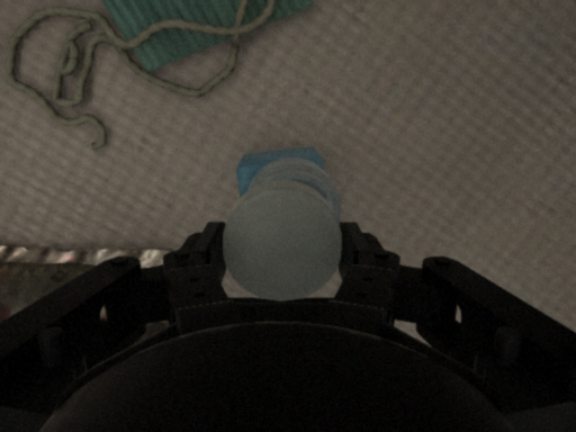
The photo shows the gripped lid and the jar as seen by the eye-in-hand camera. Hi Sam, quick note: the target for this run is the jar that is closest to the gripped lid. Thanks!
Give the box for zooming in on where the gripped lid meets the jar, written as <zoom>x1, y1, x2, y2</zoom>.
<zoom>170, 160, 350, 340</zoom>
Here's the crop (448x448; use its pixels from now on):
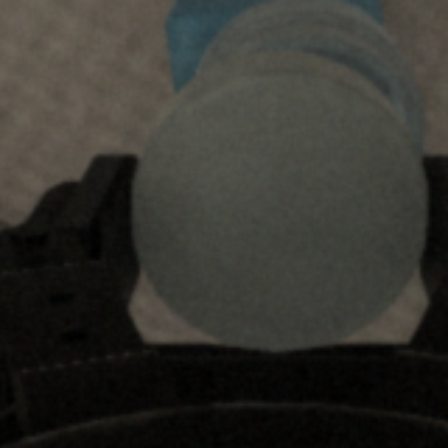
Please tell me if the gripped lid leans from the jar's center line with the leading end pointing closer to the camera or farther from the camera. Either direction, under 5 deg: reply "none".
none
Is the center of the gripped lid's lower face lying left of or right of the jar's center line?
left
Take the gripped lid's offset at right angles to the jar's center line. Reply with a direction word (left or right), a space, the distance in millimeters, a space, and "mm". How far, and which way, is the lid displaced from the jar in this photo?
left 5.9 mm
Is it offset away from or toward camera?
Away
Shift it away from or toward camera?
Toward
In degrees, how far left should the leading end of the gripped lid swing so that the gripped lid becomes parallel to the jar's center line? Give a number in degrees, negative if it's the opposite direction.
0
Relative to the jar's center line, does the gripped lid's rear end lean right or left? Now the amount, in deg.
0 deg
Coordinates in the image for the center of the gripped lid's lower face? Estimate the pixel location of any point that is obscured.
(279, 183)
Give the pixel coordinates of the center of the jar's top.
(308, 152)
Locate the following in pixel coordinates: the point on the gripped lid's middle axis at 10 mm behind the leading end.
(279, 202)
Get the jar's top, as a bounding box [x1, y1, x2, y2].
[192, 39, 422, 257]
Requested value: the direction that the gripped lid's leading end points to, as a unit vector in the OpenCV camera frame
[-0.02, -0.28, 0.96]
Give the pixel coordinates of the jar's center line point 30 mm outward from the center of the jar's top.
(314, 204)
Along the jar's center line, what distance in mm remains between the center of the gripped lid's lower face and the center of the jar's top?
12.3 mm
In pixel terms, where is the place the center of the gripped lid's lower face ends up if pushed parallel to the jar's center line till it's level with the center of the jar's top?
(279, 163)
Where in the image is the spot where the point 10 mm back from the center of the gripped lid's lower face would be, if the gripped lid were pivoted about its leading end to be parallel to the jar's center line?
(280, 202)
